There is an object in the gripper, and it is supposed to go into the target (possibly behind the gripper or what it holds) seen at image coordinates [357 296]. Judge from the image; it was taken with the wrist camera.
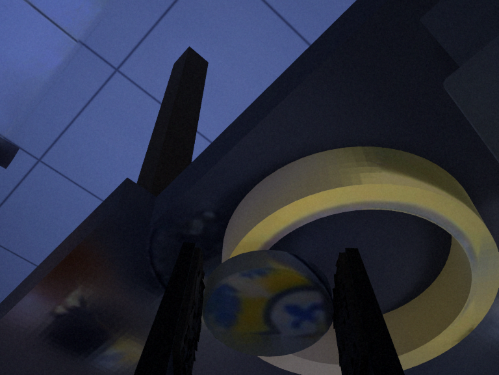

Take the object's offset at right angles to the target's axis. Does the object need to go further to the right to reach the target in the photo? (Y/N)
Y
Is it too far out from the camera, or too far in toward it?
Too far in toward the camera, 13.0 mm.
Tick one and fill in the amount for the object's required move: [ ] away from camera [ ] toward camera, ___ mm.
Away from camera, 13.0 mm
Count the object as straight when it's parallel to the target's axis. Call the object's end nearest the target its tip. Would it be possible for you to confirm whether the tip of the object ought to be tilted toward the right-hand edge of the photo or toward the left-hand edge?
It ought to be tilted toward the left-hand edge.
